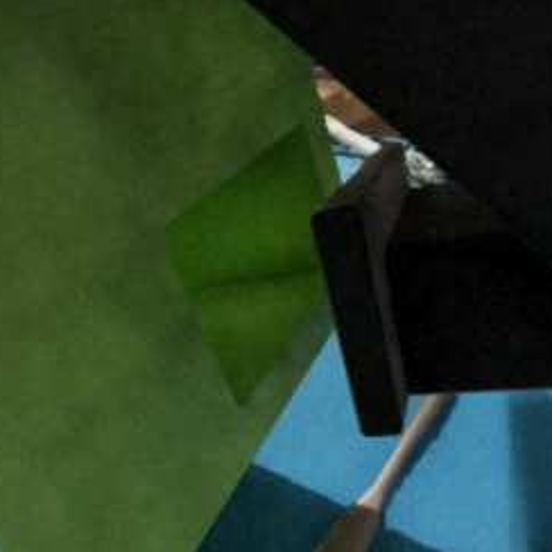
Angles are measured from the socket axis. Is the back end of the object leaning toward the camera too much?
No

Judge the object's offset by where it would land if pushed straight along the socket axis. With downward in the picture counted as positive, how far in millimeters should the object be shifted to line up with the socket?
-3 mm

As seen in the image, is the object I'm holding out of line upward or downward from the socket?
downward

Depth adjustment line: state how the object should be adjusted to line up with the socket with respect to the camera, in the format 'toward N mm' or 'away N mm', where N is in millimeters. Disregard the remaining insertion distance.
away 2 mm
